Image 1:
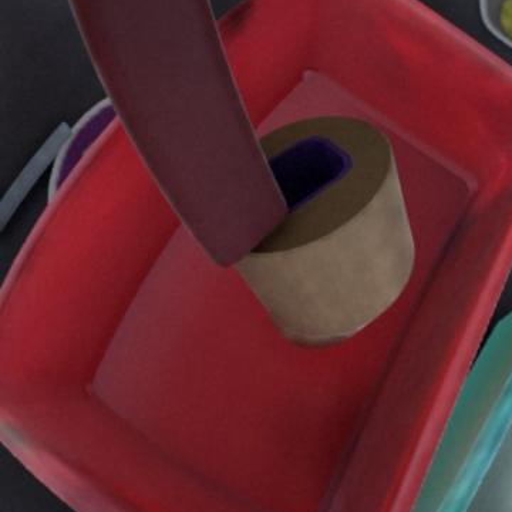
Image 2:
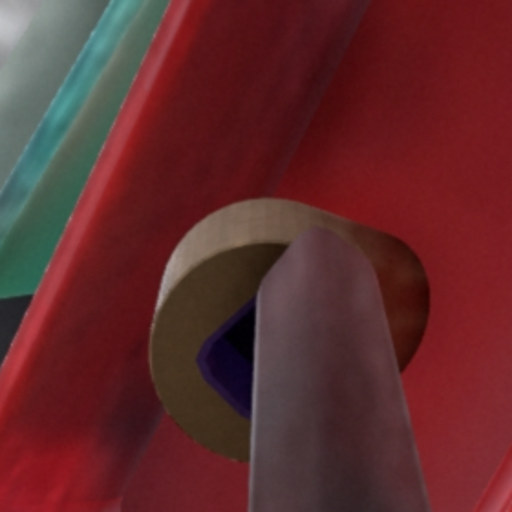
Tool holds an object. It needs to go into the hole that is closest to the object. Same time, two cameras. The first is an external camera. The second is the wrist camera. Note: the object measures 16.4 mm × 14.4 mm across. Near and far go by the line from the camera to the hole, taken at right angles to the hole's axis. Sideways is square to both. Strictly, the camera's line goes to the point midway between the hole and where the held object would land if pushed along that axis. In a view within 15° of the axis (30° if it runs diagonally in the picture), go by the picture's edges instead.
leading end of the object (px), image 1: (240, 222)
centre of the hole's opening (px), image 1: (295, 173)
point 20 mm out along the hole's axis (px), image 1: (261, 78)
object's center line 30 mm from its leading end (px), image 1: (162, 68)
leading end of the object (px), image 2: (316, 285)
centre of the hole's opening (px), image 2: (267, 357)
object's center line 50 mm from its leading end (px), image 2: (326, 396)
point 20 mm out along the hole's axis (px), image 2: (267, 404)
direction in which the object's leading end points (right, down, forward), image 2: [0.02, -0.42, 0.91]
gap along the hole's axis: 1 mm
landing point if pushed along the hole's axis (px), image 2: (316, 284)
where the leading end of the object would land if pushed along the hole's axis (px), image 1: (241, 225)
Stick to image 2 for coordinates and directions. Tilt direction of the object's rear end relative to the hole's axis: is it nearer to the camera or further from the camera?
nearer
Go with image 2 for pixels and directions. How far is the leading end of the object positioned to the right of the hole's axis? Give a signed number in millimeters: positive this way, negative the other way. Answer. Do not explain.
8
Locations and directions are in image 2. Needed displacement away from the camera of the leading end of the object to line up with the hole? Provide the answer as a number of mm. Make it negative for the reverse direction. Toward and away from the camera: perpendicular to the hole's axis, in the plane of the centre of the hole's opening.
12
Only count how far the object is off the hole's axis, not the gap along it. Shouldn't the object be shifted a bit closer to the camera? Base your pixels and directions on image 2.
No
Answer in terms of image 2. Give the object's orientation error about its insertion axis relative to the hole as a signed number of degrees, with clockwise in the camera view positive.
-8°
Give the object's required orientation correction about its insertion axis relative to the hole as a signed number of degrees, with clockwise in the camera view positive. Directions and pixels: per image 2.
8°
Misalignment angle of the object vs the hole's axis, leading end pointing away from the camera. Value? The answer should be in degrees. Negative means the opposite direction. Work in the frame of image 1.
1
